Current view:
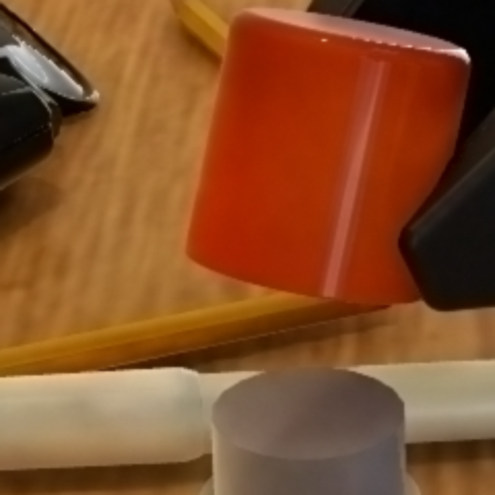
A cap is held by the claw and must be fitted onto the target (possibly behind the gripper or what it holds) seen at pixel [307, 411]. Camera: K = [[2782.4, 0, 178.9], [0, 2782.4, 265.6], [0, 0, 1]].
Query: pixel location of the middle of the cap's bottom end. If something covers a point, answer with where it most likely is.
x=304, y=274

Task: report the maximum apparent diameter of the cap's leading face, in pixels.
244 px

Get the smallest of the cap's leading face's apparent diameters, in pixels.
41 px

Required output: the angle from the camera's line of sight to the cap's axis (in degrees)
80°

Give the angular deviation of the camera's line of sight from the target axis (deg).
61°

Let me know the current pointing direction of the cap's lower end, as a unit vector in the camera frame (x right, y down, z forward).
[-0.17, 0.97, 0.17]

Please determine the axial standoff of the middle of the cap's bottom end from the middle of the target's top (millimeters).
17.1 mm

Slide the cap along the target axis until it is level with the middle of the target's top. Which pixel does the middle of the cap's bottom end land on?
x=307, y=411

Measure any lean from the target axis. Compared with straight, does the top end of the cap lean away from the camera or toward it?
away

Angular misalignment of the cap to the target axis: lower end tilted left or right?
Left

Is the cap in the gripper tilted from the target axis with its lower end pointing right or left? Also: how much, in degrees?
Left, 12°
